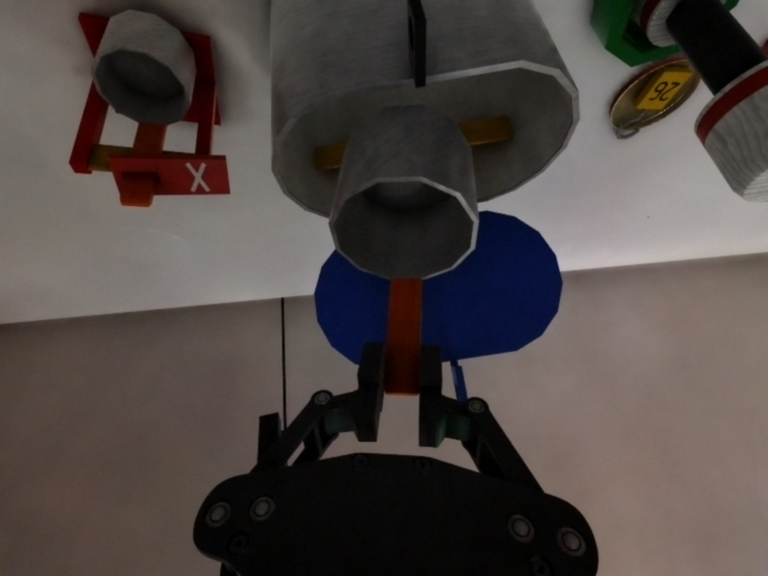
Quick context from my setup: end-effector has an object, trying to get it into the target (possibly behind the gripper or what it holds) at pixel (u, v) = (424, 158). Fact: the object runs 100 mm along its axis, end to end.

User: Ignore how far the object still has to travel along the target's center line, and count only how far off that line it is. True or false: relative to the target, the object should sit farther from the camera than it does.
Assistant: True

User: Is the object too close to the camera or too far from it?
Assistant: Too close

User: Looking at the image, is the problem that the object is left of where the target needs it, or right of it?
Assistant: It's left of it.

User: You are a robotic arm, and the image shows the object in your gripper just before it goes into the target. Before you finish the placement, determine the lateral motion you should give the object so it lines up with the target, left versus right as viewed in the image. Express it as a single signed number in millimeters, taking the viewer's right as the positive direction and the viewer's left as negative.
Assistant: +8.7 mm

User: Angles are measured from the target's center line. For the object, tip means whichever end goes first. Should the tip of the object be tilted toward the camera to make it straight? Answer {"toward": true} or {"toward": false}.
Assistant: {"toward": true}

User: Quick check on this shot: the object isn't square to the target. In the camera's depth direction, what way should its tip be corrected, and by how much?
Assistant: Toward the camera, 13°

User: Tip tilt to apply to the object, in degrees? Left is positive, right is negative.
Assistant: +9°
